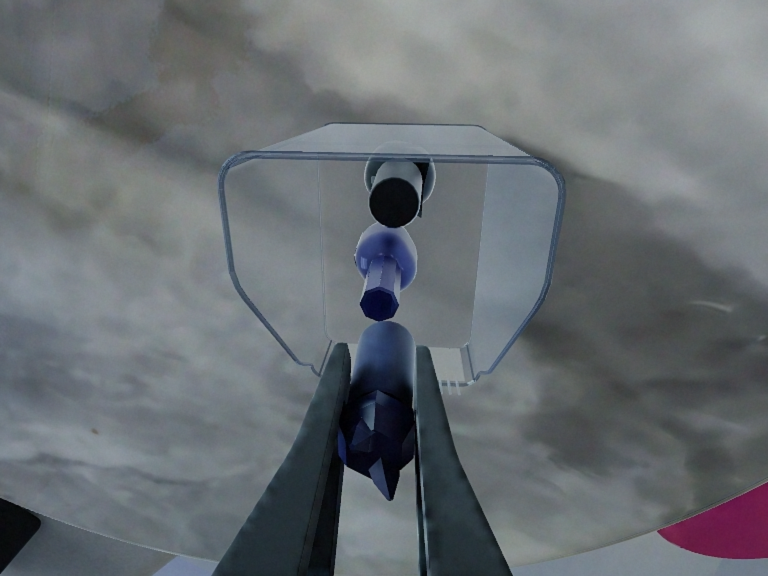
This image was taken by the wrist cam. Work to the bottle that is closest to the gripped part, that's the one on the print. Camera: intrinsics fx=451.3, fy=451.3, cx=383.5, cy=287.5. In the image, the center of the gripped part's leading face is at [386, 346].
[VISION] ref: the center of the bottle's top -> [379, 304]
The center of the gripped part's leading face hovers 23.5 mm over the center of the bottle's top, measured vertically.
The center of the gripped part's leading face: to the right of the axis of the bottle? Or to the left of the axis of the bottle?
Right
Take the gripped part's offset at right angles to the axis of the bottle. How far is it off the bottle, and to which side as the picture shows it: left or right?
5.2 mm to the right
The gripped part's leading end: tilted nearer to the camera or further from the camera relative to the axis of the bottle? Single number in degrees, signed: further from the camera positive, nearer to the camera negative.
1.5
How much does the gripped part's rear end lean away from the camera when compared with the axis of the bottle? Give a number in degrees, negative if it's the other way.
-1.5
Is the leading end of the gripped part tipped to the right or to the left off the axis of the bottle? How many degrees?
Left, 0.2 deg
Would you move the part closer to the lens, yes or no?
Yes
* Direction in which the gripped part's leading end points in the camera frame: [0.06, -0.37, 0.93]
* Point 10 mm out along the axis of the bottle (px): [377, 315]
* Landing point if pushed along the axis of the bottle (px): [390, 316]
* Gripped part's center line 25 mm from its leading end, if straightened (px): [381, 387]
